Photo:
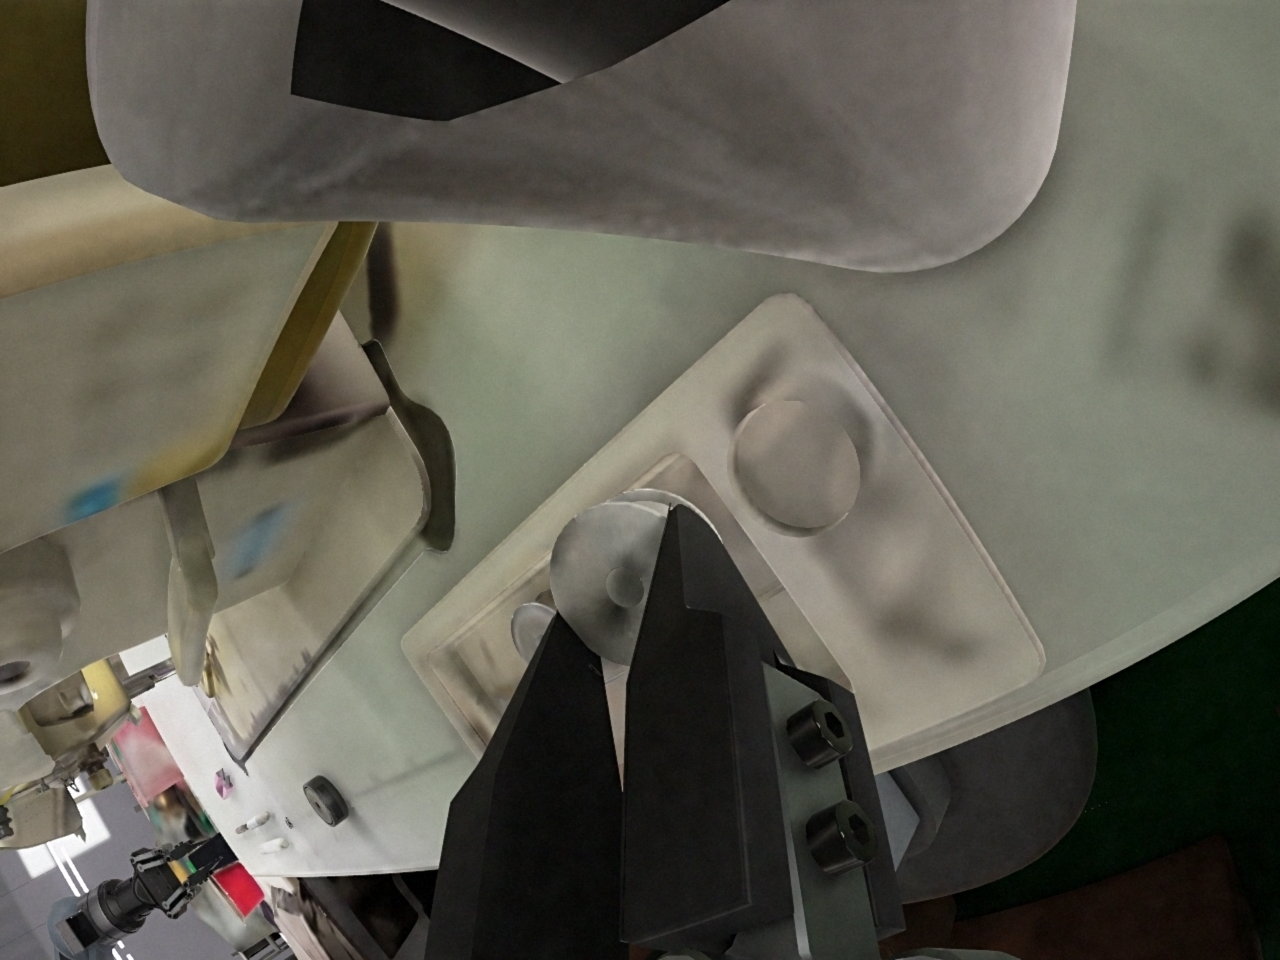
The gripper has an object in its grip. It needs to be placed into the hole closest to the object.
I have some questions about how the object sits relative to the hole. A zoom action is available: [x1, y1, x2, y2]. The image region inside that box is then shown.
[450, 300, 960, 810]
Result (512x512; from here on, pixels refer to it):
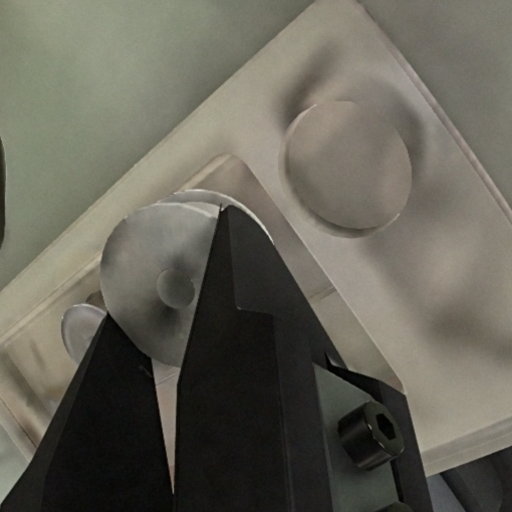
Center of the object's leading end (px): (203, 267)
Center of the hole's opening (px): (342, 171)
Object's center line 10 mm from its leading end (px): (176, 288)
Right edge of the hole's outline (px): (412, 184)
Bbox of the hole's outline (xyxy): [277, 101, 411, 238]
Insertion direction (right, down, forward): [0.52, -0.28, 0.81]
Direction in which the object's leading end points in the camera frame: [0.41, -0.18, 0.89]
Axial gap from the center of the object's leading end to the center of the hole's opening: 35 mm
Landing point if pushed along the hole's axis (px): (289, 201)

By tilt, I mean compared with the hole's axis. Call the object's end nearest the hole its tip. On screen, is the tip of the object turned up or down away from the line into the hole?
down

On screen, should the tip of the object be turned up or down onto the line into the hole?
up

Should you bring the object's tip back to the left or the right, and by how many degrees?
The right, 7°

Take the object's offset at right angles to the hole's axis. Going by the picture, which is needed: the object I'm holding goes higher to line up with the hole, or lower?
higher

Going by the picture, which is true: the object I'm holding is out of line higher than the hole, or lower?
lower
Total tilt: 10°
